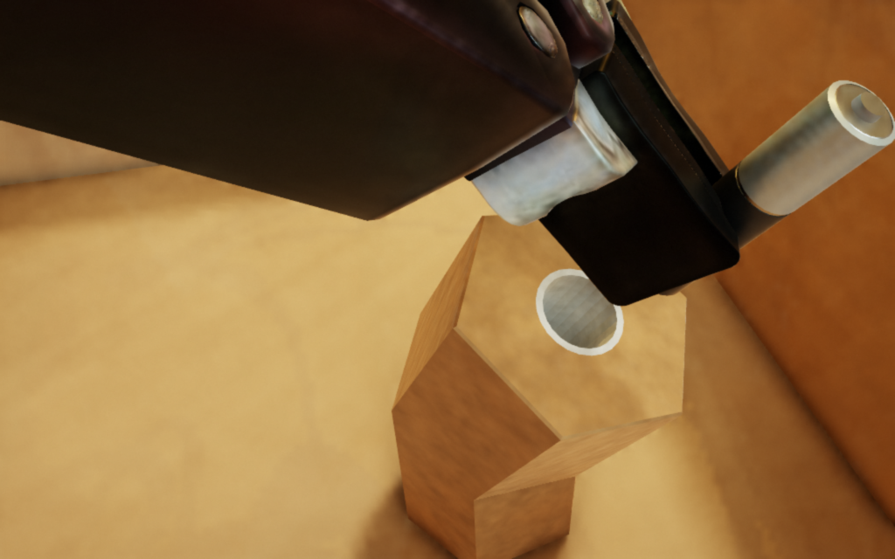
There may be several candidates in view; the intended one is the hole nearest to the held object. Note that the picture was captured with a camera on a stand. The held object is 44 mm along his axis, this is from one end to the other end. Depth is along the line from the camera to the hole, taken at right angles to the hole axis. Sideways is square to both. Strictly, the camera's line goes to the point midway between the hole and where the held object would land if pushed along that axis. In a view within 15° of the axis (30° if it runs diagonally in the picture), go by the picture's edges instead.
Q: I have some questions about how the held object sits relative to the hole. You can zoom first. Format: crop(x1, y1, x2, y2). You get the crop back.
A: crop(420, 40, 850, 470)
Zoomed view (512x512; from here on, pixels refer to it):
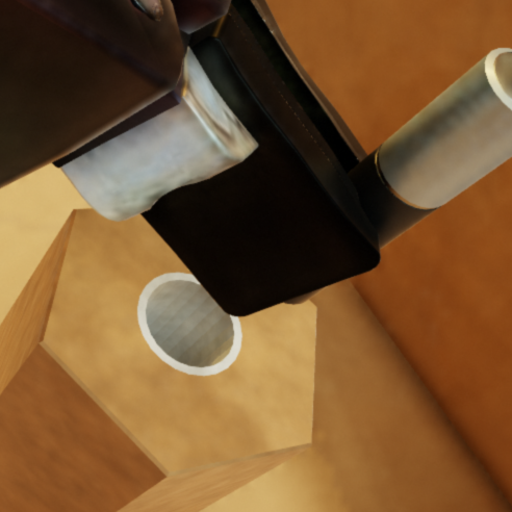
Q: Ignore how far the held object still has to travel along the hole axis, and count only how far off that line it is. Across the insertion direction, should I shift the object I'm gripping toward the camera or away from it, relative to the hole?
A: I should shift it toward the camera.
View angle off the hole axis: 41°
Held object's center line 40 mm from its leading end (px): (506, 99)
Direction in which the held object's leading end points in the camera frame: [-0.36, 0.46, 0.82]
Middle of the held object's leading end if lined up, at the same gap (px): (248, 266)
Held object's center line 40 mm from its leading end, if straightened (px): (491, 86)
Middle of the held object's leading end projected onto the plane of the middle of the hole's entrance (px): (222, 328)
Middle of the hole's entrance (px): (190, 322)
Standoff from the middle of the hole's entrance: 17.7 mm
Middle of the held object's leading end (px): (283, 274)
